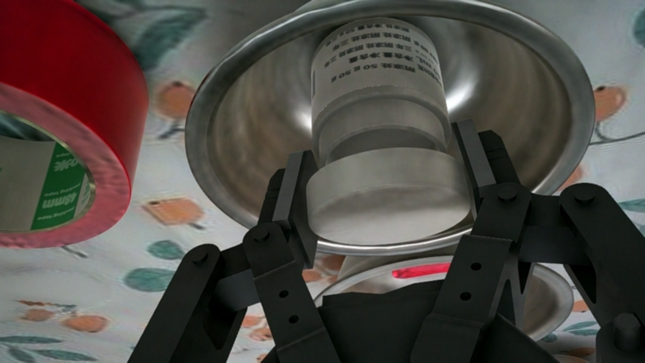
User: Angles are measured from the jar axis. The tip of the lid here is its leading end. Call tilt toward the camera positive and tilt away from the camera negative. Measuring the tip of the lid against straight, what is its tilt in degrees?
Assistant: +12.1°
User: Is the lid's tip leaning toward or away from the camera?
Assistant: It's leaning toward the camera.
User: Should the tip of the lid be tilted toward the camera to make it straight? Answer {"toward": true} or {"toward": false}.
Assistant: {"toward": false}
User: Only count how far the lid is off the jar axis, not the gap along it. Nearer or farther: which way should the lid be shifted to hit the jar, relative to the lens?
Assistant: Farther
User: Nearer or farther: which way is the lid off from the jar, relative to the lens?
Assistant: Nearer
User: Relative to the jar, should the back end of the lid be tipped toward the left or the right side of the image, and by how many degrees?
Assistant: Toward the left side, 1.6 degrees
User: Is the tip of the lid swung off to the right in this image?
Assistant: No.
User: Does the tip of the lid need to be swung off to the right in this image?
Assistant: Yes.
